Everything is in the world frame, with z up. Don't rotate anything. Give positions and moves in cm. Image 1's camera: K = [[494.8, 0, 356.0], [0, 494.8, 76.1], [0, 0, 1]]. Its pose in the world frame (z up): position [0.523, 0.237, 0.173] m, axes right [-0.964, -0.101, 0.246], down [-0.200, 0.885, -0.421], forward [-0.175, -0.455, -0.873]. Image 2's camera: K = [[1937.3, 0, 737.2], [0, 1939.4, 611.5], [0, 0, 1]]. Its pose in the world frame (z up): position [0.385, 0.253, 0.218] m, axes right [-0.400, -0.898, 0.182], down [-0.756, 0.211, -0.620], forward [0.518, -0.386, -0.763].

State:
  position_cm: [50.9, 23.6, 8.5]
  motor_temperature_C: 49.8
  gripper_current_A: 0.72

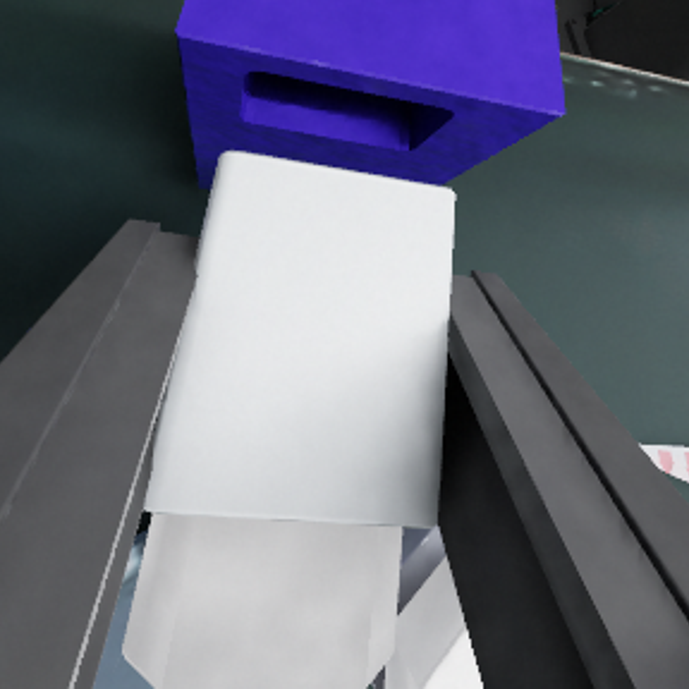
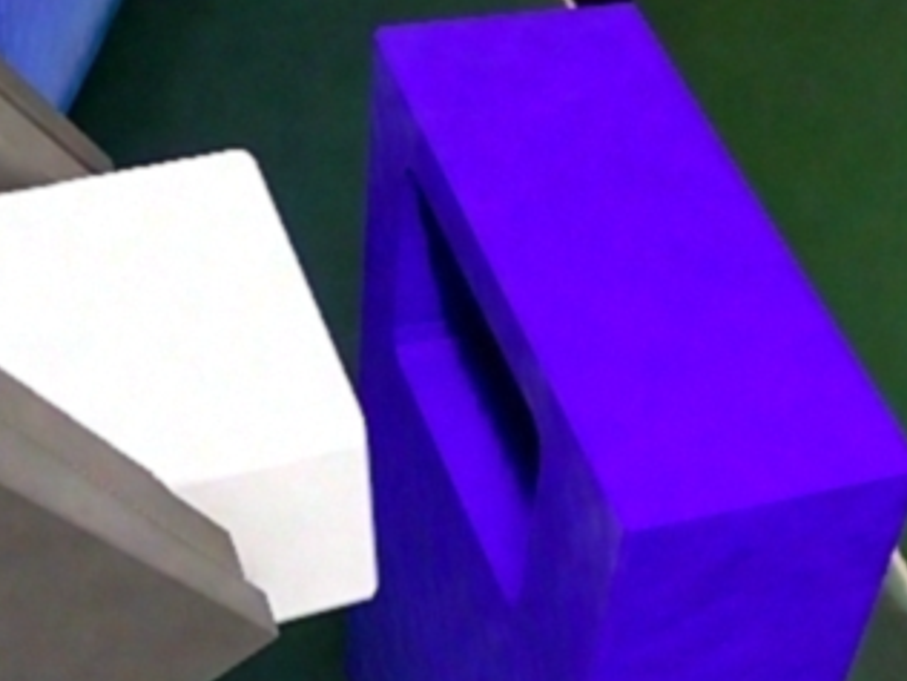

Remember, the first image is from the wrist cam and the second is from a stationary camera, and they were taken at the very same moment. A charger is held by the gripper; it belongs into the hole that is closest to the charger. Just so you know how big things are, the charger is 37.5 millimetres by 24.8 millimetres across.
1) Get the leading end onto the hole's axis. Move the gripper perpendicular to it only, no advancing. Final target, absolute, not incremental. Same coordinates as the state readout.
[50.8, 23.6, 8.1]
